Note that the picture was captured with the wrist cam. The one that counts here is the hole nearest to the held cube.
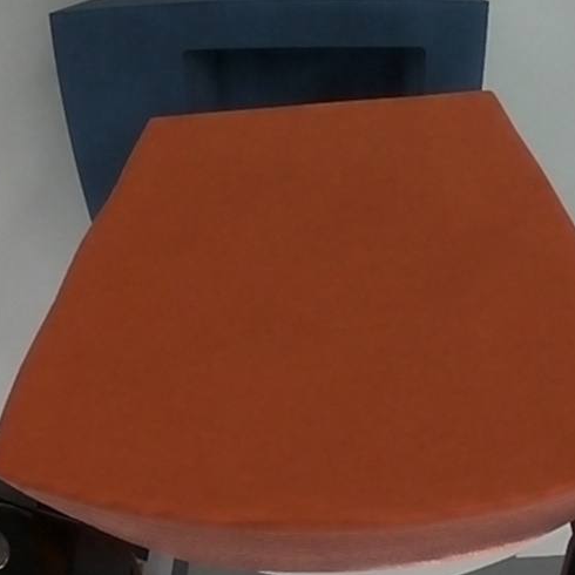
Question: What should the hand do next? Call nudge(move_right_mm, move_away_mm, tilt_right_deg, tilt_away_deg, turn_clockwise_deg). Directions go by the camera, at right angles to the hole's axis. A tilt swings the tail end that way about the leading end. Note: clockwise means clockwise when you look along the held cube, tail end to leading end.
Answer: nudge(-7.2, 1.0, -1, -10, 5)
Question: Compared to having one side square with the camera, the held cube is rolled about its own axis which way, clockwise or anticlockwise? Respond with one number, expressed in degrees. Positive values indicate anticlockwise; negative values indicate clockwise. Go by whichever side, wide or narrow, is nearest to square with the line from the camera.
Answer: 4
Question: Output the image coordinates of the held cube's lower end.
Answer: (334,235)
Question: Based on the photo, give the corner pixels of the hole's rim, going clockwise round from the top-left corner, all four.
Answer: (181,49), (426,46), (410,257), (210,257)
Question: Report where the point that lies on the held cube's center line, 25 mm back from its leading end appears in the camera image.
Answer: (337,340)
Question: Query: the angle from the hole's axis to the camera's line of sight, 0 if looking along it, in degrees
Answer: 28 degrees
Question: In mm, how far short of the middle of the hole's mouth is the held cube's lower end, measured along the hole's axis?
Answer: 32.1 mm
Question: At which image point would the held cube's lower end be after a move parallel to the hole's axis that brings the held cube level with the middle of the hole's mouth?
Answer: (332,163)
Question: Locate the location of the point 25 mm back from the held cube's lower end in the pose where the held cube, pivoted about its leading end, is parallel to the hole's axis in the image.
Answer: (336,325)
